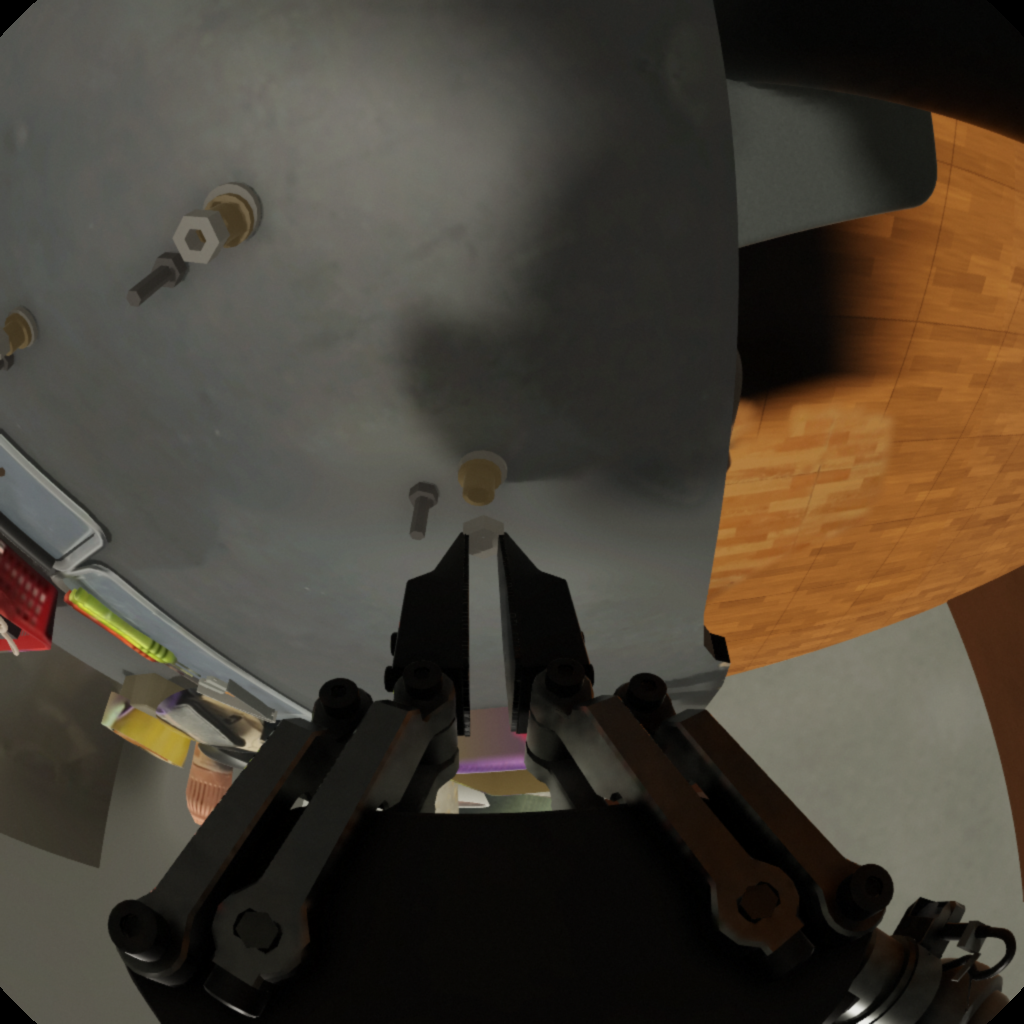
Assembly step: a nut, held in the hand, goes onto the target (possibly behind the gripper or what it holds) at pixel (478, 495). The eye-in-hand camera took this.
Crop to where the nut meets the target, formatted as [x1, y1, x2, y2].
[440, 450, 540, 550]
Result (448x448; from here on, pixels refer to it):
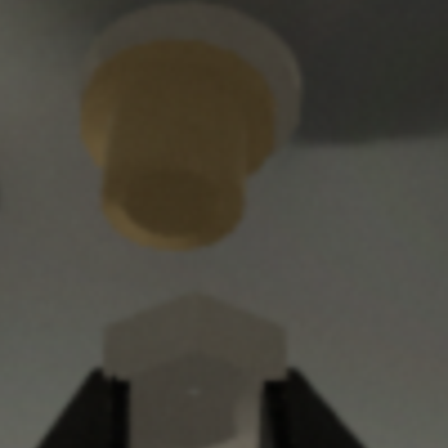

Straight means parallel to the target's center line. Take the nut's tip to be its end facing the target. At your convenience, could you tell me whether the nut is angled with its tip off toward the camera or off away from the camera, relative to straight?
Away

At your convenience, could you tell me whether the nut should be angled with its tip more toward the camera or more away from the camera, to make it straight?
Toward

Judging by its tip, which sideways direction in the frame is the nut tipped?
Left

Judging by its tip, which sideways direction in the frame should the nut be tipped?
Right

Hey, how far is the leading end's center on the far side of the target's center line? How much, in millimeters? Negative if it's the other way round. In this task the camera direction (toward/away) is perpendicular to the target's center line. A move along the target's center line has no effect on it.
-1.8

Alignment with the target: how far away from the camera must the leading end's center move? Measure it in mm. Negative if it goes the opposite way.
1.8

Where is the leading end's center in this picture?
(193, 362)

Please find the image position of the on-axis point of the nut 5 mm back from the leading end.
(194, 422)

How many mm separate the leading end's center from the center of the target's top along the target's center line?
15.2 mm

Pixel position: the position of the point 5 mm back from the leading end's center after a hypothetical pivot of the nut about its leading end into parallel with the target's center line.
(189, 425)

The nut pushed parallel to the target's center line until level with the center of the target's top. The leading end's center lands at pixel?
(203, 187)

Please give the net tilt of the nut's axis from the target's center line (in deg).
5 deg
